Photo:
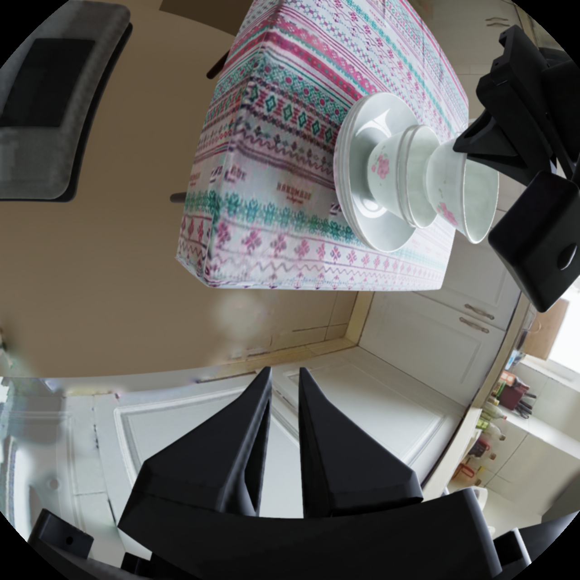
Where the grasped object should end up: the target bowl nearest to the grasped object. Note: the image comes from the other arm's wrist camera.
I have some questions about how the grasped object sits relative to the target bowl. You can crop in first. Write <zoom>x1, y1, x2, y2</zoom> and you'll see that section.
<zoom>370, 80, 540, 250</zoom>
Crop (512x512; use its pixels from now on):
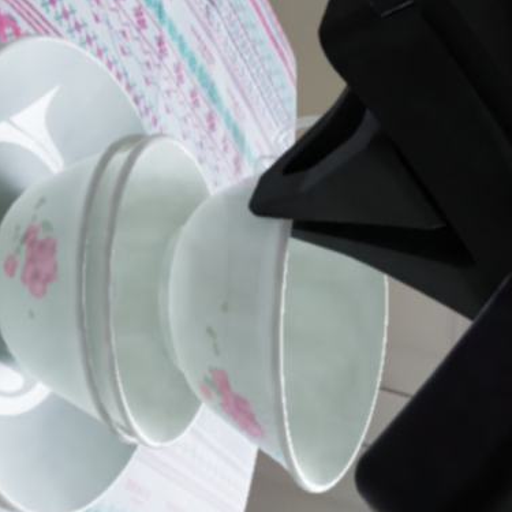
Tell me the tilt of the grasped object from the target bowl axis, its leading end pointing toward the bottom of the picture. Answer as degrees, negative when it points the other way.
0
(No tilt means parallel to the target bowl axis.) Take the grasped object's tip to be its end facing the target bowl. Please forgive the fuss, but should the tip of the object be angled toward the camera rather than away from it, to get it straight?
Yes
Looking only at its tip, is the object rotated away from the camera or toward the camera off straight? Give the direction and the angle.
Away from the camera, 9°
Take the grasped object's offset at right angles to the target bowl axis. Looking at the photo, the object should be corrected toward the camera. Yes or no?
Yes
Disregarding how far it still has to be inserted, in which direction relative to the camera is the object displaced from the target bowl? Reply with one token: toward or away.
away
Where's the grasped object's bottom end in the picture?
(198, 299)
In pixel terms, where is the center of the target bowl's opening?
(177, 294)
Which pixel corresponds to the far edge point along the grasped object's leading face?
(231, 303)
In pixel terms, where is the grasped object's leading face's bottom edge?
(194, 376)
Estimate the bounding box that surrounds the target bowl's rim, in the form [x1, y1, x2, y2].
[111, 144, 223, 441]
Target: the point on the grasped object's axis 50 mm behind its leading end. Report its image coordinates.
(332, 318)
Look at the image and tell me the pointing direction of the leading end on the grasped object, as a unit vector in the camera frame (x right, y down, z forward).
[-0.48, -0.36, 0.80]
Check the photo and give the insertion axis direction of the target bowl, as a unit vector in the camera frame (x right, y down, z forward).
[-0.61, -0.31, 0.73]
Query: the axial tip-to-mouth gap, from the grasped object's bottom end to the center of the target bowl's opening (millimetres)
4.9 mm
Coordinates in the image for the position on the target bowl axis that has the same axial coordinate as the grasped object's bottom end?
(190, 295)
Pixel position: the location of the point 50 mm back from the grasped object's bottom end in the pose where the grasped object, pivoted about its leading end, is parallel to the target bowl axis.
(337, 320)
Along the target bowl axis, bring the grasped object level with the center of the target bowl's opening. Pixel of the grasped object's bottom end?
(185, 297)
